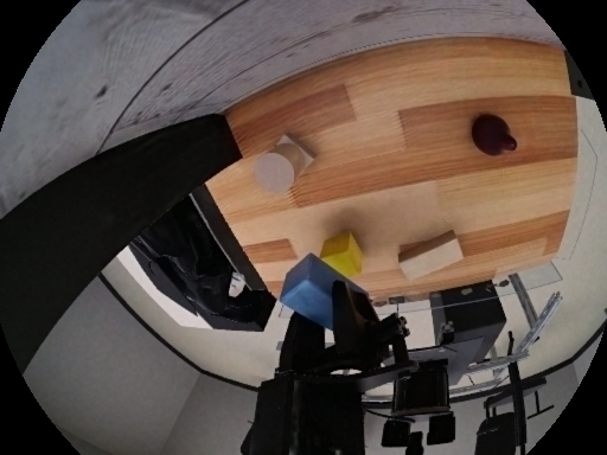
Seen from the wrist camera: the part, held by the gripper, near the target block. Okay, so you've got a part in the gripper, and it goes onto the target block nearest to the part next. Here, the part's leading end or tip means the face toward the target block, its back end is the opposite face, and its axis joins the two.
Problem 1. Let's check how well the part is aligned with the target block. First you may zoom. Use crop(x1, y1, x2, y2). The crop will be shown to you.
crop(240, 180, 390, 330)
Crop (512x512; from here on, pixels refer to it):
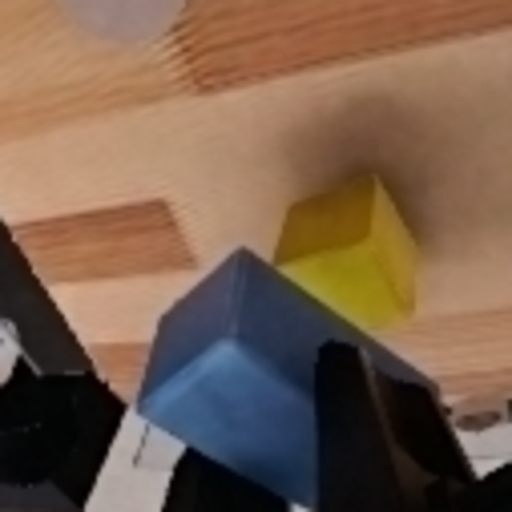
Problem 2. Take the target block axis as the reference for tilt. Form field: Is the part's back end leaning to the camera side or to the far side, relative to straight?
The back end leans 4.7° to the camera side.
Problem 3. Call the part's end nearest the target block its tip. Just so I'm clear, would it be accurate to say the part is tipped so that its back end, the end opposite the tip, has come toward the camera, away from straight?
Yes
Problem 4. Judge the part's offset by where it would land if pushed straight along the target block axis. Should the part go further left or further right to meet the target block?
right
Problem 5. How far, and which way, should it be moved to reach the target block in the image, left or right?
6 mm right
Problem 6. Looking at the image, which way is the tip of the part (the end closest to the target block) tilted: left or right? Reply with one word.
left
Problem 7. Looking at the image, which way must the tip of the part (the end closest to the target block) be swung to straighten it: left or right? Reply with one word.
right
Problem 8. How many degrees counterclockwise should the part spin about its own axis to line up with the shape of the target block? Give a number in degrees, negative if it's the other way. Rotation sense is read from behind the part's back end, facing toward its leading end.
-19.4
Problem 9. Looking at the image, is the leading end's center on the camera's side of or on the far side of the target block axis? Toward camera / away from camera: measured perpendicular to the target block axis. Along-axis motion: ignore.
Camera's side
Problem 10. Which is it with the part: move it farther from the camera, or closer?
Move it farther from the camera, 12 mm.
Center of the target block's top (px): (341, 296)
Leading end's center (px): (304, 353)
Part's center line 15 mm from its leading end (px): (302, 404)
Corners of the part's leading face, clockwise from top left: (156, 317), (242, 239), (443, 383), (352, 441)
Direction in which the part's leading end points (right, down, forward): [0.12, -0.51, 0.85]
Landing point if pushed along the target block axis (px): (326, 257)
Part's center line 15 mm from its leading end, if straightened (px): (292, 406)
